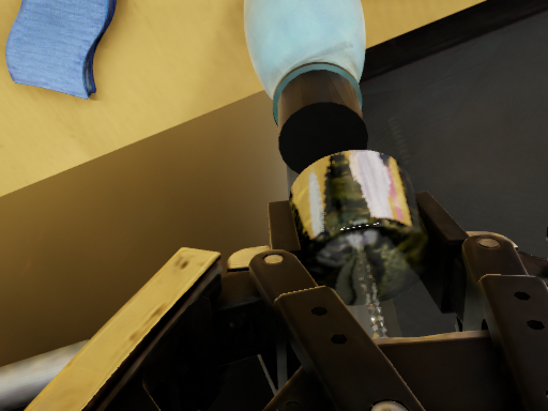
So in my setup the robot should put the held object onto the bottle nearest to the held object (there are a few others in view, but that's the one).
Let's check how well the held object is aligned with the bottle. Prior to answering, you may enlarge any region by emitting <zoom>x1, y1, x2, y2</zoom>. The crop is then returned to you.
<zoom>208, 10, 548, 350</zoom>
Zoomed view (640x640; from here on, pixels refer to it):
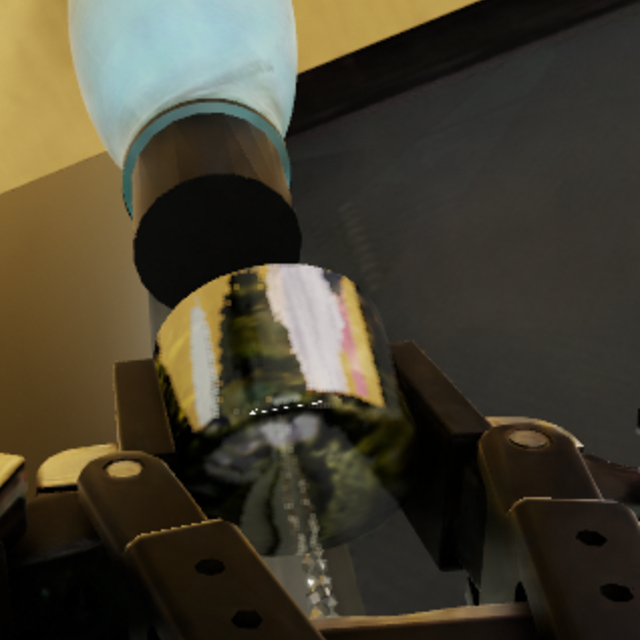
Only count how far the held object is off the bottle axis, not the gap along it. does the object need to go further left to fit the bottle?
yes
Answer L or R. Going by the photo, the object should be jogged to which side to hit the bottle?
L
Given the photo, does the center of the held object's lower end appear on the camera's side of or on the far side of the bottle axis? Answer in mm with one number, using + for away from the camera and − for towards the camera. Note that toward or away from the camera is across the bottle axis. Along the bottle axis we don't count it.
0
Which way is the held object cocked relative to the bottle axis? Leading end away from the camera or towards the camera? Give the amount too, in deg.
9 deg towards
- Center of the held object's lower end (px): (266, 349)
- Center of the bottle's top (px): (217, 250)
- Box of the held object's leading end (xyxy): [153, 261, 382, 423]
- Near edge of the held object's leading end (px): (252, 264)
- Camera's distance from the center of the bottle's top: 20.2 cm
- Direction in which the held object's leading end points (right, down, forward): [-0.04, -0.72, 0.69]
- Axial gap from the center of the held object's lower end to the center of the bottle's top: 35 mm
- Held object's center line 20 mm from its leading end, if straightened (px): (283, 426)
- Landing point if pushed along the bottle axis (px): (244, 243)
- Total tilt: 9 deg
